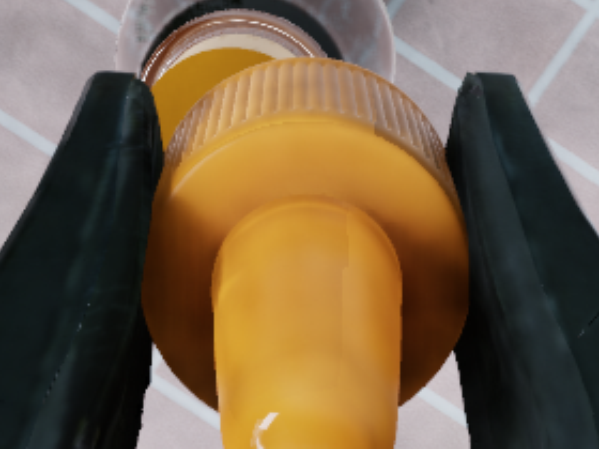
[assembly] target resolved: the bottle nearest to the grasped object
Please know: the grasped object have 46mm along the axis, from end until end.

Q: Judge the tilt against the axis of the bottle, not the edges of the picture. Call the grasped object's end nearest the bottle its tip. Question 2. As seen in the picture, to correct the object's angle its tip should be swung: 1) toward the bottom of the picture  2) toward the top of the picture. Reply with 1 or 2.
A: 1

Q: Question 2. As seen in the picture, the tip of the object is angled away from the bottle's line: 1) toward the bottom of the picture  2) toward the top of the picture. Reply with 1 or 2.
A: 2
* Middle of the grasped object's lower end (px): (305, 200)
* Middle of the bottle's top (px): (229, 142)
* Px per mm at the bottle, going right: 7.6
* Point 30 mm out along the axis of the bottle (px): (206, 210)
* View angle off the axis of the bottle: 14°
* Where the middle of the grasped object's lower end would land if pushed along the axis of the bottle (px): (306, 143)
